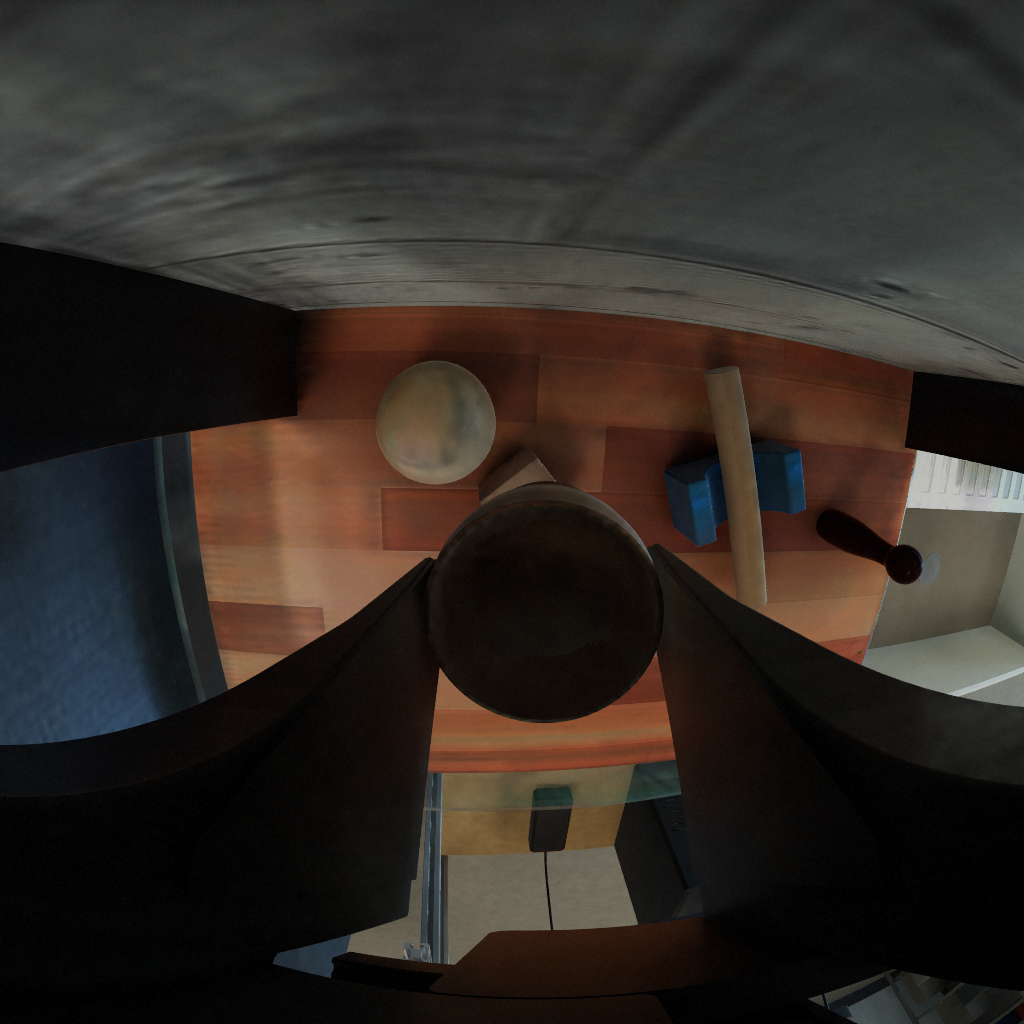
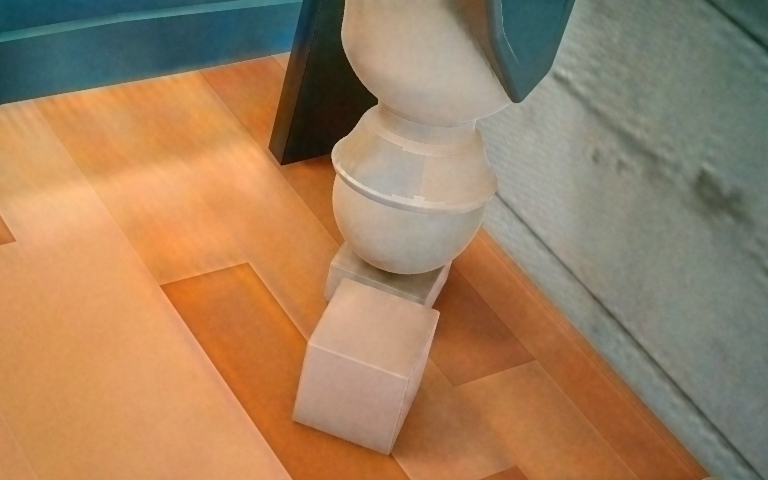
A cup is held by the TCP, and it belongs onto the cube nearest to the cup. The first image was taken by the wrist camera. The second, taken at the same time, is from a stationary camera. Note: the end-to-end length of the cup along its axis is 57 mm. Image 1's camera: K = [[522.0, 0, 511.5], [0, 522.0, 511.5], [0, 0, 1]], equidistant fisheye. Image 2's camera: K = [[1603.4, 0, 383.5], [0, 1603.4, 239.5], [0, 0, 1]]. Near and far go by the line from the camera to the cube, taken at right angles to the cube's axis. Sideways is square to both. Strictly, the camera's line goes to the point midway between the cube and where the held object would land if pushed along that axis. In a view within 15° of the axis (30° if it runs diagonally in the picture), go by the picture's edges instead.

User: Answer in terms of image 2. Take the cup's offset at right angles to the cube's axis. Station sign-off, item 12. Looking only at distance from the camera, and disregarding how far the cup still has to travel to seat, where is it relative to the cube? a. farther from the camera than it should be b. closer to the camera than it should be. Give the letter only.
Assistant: a
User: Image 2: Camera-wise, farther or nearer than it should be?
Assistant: Farther
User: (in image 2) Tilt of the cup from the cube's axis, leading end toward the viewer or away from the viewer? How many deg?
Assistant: 11° toward
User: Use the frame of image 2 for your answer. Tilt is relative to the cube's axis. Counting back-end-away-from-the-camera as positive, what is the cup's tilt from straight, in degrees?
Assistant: 11 degrees
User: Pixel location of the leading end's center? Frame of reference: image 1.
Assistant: (546, 549)
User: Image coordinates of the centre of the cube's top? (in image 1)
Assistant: (530, 508)
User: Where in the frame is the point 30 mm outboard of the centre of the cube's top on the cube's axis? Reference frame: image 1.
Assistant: (541, 533)
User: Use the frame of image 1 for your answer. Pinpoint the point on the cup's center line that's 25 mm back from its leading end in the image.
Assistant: (545, 573)
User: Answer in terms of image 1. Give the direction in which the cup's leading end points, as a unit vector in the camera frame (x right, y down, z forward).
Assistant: [0.07, -0.17, 0.98]
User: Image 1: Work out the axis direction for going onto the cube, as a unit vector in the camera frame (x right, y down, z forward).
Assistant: [-0.09, -0.28, 0.96]
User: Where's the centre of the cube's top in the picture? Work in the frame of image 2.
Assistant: (375, 326)
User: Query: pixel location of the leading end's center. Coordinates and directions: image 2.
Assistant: (413, 175)
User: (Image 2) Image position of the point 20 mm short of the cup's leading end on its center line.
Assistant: (428, 102)
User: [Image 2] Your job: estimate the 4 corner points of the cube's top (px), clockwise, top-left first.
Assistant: (344, 275), (441, 311), (408, 380), (305, 341)
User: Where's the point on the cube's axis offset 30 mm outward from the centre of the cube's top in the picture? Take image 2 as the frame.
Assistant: (396, 240)
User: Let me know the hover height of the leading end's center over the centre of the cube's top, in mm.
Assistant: 50
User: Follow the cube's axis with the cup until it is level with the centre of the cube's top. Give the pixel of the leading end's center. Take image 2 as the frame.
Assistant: (377, 321)
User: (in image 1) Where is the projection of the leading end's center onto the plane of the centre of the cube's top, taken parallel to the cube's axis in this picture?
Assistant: (527, 505)
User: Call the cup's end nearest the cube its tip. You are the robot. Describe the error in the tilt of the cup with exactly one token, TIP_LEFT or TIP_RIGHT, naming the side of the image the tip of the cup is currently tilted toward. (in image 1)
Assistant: TIP_RIGHT
